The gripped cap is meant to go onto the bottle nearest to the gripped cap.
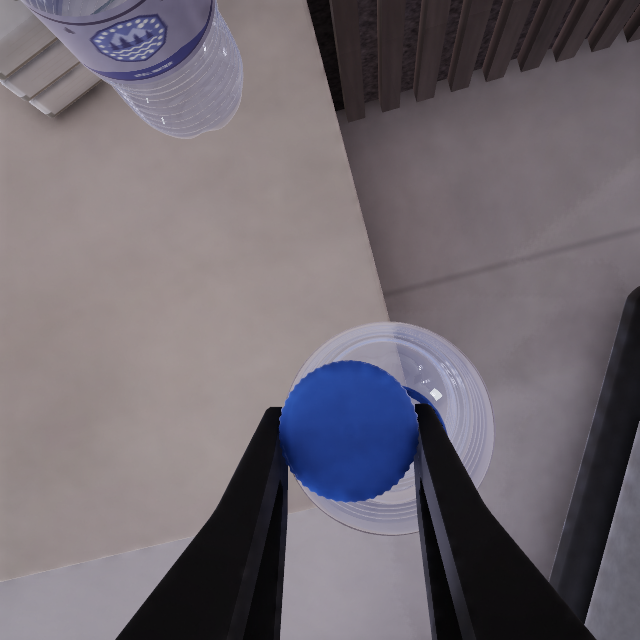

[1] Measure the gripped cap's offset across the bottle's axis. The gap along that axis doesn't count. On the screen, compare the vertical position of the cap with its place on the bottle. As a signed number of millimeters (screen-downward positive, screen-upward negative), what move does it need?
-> +6 mm

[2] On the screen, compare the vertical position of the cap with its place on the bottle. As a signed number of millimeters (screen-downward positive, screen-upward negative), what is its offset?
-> -6 mm

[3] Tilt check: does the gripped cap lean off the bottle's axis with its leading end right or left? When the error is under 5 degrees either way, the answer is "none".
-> none

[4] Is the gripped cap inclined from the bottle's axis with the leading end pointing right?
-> no

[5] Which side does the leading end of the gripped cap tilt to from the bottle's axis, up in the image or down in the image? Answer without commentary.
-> down
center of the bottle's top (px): (389, 448)
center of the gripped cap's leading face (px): (349, 427)
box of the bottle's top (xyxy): [336, 395, 443, 503]
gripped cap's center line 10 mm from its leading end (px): (348, 430)
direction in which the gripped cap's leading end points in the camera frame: [0.06, 0.12, 0.99]
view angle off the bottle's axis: 7.4 degrees
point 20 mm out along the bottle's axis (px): (391, 461)

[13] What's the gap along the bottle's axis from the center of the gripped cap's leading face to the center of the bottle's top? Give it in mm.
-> Can't tell exactly when looking along the axis: about 0 to 16 mm. A look from the side would settle it.
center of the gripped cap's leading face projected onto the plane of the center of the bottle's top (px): (351, 422)
